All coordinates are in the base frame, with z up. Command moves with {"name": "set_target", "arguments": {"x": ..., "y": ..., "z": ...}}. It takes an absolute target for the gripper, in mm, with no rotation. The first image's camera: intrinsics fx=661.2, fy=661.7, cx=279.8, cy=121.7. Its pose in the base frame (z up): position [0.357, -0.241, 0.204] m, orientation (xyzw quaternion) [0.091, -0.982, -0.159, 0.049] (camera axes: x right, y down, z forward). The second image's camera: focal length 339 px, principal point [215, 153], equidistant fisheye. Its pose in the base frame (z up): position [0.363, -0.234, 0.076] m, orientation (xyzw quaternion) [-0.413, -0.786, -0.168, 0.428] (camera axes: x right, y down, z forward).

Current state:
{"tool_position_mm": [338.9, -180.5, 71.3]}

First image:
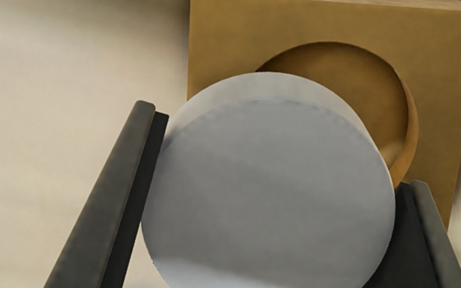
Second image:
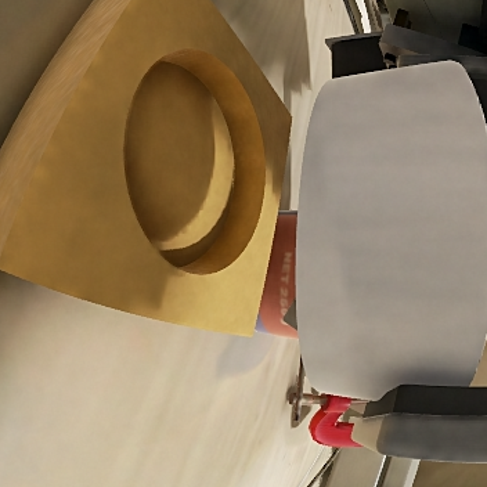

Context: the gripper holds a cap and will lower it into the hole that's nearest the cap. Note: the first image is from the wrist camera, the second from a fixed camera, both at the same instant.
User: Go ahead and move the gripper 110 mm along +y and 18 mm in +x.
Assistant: {"name": "set_target", "arguments": {"x": 356.9, "y": -70.5, "z": 71.3}}

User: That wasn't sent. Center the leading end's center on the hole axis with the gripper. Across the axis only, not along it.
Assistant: {"name": "set_target", "arguments": {"x": 320.7, "y": -182.2, "z": 71.3}}
